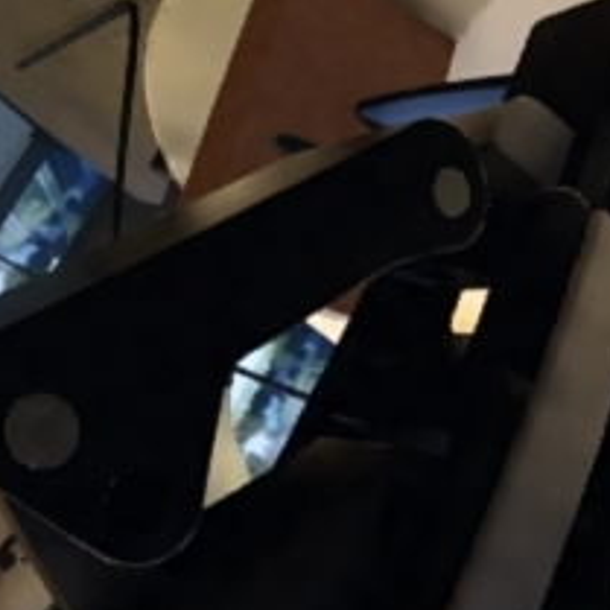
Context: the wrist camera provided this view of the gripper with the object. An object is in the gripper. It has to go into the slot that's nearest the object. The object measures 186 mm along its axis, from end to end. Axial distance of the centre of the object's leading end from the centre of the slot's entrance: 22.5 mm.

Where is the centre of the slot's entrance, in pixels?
(315, 158)
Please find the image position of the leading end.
(373, 125)
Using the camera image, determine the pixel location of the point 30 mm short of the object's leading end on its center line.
(462, 111)
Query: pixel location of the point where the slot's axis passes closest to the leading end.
(367, 152)
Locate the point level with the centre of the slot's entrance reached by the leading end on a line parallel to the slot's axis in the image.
(320, 134)
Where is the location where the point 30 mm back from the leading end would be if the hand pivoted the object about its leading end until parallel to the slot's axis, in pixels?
(461, 110)
